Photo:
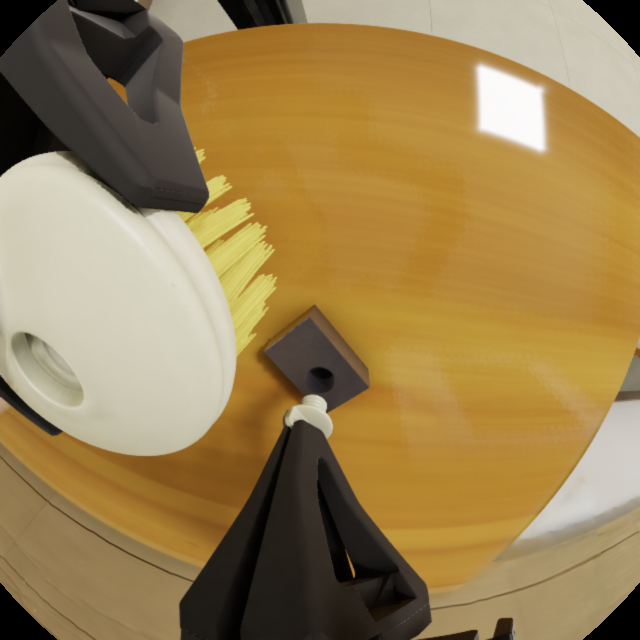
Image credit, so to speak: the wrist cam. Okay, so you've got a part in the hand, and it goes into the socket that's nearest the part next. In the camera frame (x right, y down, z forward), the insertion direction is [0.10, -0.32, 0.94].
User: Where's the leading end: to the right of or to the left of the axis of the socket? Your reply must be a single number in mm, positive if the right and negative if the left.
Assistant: -0.2
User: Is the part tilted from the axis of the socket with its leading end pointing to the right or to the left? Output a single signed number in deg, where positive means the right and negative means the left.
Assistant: 3.5
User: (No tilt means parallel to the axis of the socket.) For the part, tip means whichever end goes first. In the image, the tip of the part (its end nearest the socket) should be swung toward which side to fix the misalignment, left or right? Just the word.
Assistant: left
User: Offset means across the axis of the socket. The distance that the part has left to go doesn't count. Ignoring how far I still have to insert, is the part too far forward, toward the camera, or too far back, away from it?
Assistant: It's too far back.
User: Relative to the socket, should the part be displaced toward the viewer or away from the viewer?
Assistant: Toward the viewer
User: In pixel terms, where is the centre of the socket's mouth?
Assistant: (319, 380)
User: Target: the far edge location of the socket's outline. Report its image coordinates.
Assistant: (317, 392)
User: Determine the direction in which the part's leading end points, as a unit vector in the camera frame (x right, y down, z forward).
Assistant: [0.16, -0.32, 0.93]
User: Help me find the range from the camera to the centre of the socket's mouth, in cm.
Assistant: 14.0 cm
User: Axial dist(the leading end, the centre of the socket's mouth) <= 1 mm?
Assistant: no
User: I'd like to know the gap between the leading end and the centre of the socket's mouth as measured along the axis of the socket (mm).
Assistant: 17.0 mm
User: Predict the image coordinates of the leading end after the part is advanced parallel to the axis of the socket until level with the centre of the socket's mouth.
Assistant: (318, 383)
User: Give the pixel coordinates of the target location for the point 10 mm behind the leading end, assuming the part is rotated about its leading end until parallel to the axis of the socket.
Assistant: (311, 417)
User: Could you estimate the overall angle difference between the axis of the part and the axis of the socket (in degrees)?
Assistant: 3.6°
